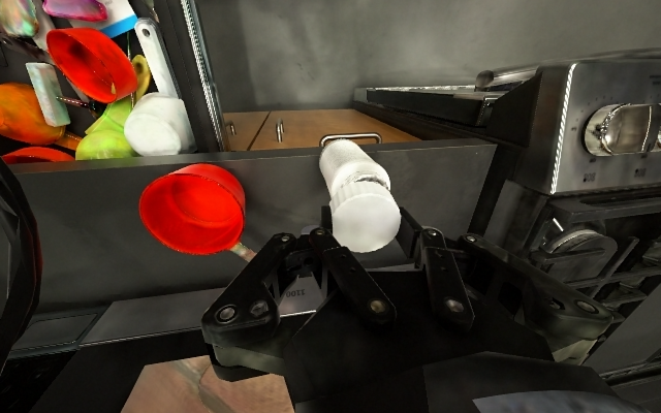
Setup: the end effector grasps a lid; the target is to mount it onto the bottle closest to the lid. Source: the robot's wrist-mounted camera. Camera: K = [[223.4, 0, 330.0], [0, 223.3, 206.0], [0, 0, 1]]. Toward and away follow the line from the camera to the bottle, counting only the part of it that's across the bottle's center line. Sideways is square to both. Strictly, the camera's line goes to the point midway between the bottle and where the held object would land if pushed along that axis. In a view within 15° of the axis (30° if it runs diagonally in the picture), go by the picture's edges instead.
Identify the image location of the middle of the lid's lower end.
(361, 211)

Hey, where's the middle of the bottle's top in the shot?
(366, 198)

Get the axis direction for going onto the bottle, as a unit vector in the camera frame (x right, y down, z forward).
[-0.16, -0.48, 0.86]

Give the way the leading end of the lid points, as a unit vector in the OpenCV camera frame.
[-0.05, -0.51, 0.86]

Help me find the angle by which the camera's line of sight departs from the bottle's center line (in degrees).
33.0

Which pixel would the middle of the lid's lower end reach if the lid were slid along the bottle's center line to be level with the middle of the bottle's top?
(356, 204)

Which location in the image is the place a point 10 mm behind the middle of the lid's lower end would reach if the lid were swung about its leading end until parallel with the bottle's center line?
(364, 218)

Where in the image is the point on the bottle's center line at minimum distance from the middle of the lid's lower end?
(370, 205)
